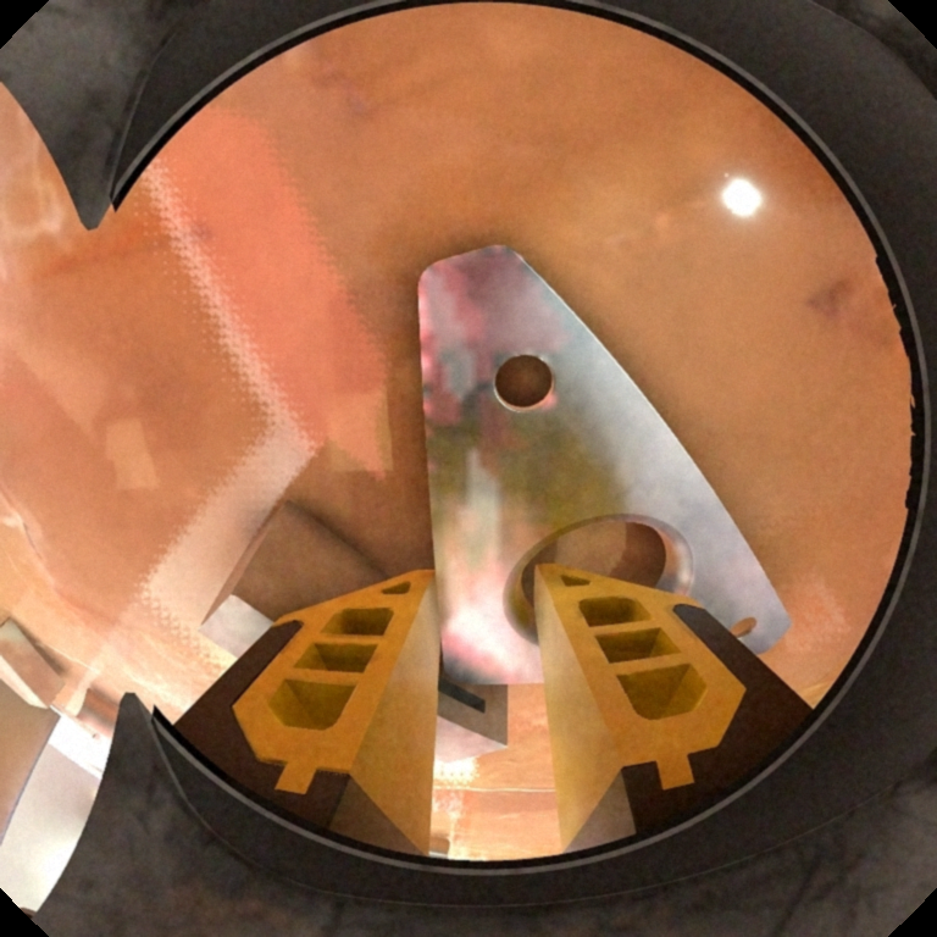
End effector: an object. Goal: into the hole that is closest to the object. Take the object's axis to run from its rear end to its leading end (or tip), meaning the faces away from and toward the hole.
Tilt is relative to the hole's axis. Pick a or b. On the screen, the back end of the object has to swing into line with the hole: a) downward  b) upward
a

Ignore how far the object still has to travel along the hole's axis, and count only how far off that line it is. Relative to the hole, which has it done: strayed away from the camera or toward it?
away

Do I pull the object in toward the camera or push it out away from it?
Pull it in toward the camera, 5.6 mm.
